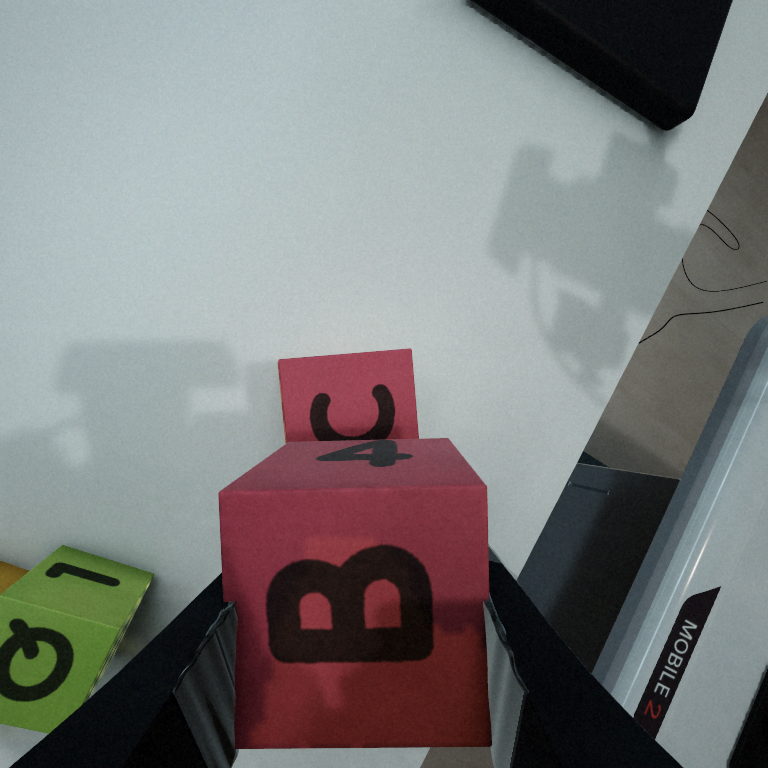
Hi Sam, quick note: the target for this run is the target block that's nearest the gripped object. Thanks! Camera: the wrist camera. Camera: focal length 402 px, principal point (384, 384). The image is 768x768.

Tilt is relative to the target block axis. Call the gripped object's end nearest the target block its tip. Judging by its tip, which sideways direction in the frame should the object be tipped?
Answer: Left
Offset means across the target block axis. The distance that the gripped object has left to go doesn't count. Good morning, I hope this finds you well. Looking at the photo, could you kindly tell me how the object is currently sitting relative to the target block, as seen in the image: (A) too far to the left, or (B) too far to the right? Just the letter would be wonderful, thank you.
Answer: B
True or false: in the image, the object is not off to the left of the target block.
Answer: True
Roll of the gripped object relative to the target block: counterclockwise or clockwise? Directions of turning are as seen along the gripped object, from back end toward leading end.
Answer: clockwise
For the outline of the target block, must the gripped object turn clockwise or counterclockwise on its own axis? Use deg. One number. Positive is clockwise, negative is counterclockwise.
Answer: -3.5
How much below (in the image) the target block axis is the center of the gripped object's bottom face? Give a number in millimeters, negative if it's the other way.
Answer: 27.5
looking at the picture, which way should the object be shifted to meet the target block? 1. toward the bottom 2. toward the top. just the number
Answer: 2
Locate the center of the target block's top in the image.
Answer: (353, 420)
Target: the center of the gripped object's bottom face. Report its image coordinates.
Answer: (370, 519)
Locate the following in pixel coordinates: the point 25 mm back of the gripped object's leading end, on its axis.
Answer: (365, 556)
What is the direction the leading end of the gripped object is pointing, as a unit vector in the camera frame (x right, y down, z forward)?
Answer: [0.02, -0.04, 1.00]
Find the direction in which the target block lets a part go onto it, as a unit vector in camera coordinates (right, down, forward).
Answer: [-0.24, -0.04, 0.97]
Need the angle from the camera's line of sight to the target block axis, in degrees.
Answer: 12.3
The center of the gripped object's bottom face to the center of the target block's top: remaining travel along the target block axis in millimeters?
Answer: Can't tell exactly when looking along the axis: about 12 to 28 mm. A look from the side would settle it.
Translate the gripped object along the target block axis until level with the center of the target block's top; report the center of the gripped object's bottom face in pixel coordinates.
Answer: (355, 493)
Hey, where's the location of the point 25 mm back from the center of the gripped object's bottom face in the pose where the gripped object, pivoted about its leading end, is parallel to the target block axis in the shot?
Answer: (391, 555)
